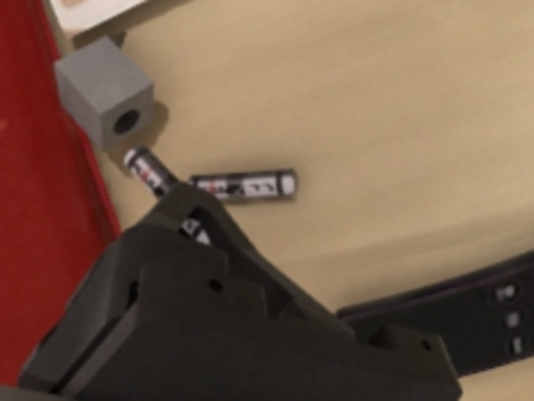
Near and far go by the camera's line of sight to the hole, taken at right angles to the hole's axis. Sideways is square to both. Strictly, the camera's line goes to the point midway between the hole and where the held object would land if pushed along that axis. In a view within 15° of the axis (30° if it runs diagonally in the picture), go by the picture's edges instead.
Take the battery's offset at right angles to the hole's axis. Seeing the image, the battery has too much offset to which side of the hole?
The left

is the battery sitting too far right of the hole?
no

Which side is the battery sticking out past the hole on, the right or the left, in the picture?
left
